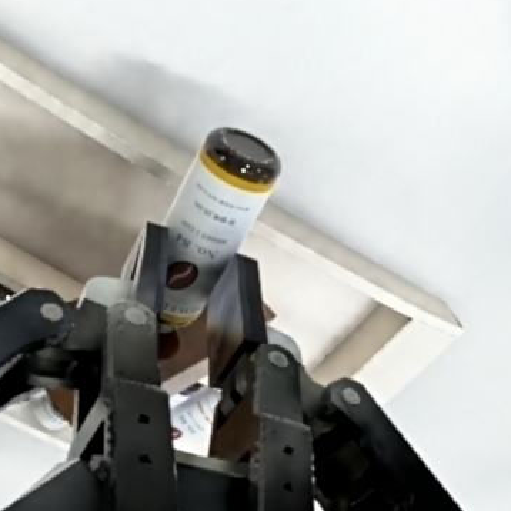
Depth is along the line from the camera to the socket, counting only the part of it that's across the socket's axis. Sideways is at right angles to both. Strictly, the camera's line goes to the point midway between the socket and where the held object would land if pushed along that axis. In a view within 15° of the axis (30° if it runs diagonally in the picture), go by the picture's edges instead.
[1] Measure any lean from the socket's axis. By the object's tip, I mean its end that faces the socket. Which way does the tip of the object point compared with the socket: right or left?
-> Right
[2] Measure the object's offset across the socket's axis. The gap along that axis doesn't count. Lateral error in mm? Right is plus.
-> -1.9 mm
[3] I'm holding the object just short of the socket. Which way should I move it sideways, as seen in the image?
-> Right.
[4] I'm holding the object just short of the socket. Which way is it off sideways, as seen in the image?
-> Left.
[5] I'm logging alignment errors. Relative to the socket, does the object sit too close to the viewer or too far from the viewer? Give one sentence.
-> It sits too close to the viewer.
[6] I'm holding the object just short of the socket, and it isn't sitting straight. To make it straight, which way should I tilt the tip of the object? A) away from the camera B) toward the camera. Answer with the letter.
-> B
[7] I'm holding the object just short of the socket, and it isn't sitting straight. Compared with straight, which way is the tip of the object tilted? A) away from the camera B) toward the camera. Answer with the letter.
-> A
